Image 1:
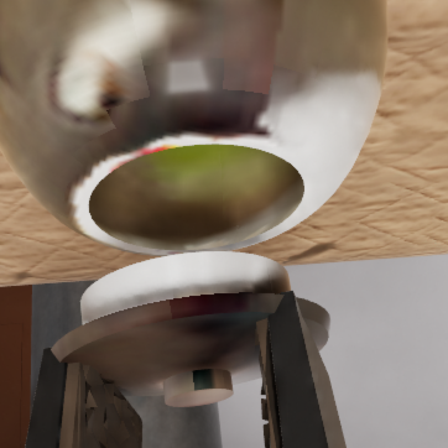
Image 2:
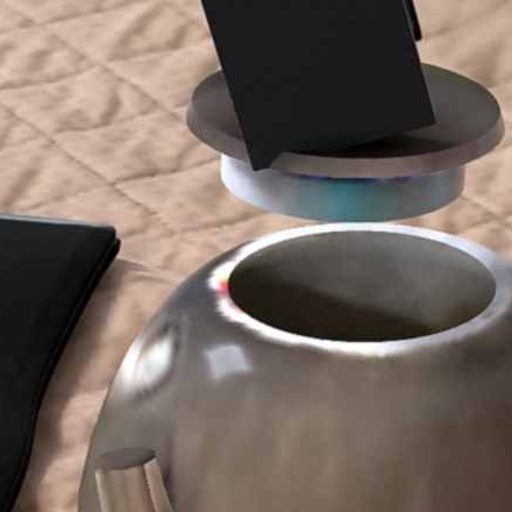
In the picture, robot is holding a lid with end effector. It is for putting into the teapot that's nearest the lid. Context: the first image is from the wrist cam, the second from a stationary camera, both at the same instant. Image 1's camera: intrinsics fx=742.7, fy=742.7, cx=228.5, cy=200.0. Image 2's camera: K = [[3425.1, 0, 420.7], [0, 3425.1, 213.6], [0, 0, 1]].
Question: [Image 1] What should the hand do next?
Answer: Shift the lid 3.6 mm right and 2.1 mm away from the camera. Then slide it straight in.
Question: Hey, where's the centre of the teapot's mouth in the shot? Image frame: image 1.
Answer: (197,203)
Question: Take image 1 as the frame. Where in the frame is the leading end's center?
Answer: (186,294)
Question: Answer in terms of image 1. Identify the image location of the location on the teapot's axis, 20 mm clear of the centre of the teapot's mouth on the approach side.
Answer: (208,305)
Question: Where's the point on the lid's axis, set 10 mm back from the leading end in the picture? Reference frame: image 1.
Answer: (193,352)
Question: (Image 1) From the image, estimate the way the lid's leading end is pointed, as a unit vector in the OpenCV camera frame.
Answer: [-0.15, -0.88, 0.45]
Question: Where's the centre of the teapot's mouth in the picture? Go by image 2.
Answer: (361,284)
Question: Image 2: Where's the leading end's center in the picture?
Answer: (343,176)
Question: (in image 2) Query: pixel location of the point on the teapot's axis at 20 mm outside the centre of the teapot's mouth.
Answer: (363,159)
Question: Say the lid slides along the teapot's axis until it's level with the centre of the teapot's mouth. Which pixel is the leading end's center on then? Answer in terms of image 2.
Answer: (342,293)
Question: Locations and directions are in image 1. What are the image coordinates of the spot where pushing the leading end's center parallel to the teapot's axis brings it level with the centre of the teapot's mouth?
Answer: (177,200)
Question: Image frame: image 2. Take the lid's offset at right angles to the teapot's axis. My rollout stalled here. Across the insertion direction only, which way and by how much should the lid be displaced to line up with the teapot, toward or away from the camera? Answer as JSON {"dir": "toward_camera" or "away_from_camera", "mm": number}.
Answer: {"dir": "away_from_camera", "mm": 3.0}
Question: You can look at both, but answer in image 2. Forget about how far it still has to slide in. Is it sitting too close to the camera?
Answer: Yes
